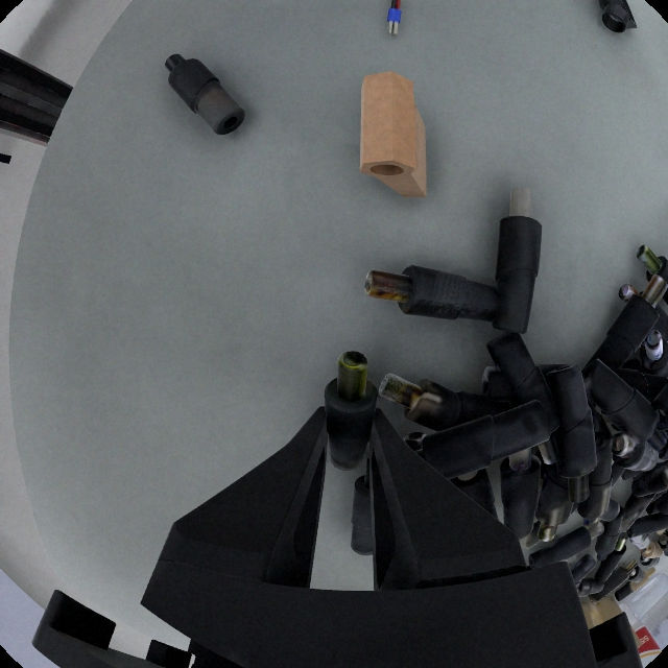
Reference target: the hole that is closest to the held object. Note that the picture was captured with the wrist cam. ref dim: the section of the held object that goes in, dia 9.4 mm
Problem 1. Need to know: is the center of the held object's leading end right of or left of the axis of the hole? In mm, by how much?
Left, 7.8 mm
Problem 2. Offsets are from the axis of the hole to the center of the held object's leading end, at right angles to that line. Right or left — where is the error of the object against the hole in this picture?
Left
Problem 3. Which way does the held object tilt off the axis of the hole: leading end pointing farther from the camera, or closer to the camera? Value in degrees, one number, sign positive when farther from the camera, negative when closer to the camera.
-26
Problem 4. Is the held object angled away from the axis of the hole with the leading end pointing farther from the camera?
No
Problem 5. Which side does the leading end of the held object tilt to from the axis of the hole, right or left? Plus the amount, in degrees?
Right, 1 degree
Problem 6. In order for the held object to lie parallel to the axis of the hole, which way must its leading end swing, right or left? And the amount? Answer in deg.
Left, 1 degree
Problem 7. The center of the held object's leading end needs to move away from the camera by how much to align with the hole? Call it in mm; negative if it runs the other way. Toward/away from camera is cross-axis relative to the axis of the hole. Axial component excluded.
-0.5
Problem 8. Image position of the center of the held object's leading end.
[353, 359]
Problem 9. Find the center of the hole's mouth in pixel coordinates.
[387, 170]
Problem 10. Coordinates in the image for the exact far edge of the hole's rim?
[386, 175]
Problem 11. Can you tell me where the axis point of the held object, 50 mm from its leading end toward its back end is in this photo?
[347, 449]
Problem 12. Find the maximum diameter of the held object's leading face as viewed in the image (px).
31 px
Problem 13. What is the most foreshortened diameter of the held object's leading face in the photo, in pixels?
20 px
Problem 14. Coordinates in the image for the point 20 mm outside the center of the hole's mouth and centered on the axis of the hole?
[385, 235]
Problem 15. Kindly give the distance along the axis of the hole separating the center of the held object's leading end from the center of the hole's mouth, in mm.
57.0 mm
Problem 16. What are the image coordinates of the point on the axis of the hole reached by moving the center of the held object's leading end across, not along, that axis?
[379, 361]
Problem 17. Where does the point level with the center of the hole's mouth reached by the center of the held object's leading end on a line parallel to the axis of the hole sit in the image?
[360, 169]
